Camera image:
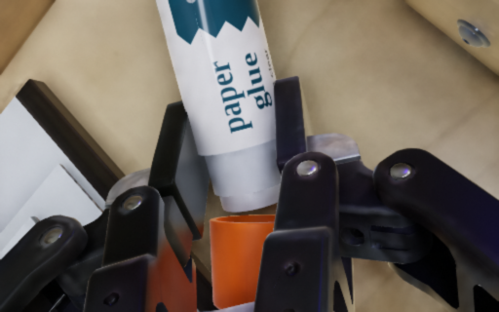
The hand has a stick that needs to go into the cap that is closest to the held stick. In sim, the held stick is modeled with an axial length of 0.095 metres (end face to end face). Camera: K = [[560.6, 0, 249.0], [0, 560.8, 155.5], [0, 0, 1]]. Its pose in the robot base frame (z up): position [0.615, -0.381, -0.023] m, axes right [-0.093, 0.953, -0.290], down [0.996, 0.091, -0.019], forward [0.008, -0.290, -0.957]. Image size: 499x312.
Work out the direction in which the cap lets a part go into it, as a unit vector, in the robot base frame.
[0.99, 0.12, 0.00]
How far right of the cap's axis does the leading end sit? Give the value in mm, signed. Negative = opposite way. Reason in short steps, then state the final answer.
Leading end at (257, 199), cap at (258, 218)
Gap along the axis ≈ 5.3 mm
Pushed straight in, it lands at (257, 217)
Its miss has a component of 0.6 px left
Scale that way ≈ 3.5 px/mm
Offset = 0.6 / 3.5 = 0.2 mm
Answer: -0.2
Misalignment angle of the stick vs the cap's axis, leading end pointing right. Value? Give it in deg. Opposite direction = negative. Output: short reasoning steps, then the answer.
Leading end at (257, 199)
50 mm back along its center line: (213, 27)
If it were straight, that would be at (254, 27)
The difference has a component of 39.6 px left
At about 3.54 px/mm, that's 39.6 / 3.54 = 11.2 mm
Its tail end leans asin(11.2 / 50) = 13° that way, so its leading end points right
Answer: 13
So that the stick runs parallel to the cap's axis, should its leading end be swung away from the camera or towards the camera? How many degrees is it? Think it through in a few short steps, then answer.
If it were straight, the stick would be seen about 87° from end-on
It's seen about 75° from end-on
Its tail end leans 87 - 75 = 12° towards the camera, so its leading end points away from the camera
Answer: towards, 12 degrees
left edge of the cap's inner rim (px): (215, 219)
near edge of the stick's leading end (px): (259, 208)
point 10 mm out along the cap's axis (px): (257, 183)
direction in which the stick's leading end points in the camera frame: [0.24, 0.95, 0.17]
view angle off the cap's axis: 85 degrees
